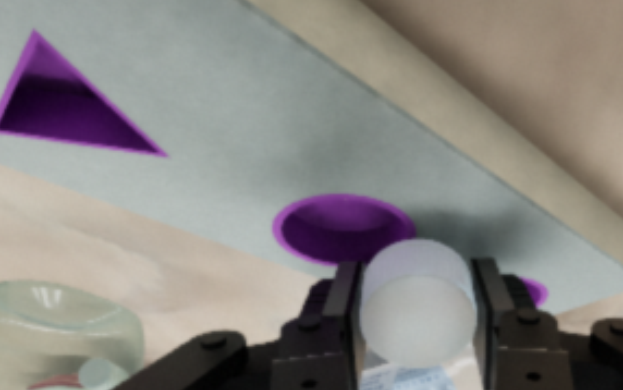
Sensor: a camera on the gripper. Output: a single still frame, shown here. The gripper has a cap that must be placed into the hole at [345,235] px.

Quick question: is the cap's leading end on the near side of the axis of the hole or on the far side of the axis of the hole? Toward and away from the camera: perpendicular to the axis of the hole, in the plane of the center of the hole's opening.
far side
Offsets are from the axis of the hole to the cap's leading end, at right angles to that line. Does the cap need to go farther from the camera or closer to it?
Closer to the camera, by 14.0 mm.
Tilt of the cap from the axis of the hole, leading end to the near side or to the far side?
far side
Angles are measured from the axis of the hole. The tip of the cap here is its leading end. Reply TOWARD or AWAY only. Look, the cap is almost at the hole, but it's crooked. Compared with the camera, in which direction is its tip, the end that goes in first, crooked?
AWAY
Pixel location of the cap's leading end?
[417, 288]
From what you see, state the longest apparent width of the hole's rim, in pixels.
127
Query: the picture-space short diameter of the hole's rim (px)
64
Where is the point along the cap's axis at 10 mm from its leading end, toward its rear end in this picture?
[418, 307]
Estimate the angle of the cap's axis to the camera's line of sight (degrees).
31
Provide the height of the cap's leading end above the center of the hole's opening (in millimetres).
8.8
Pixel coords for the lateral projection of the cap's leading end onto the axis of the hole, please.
[345, 265]
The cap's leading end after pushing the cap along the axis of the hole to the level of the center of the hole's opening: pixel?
[416, 260]
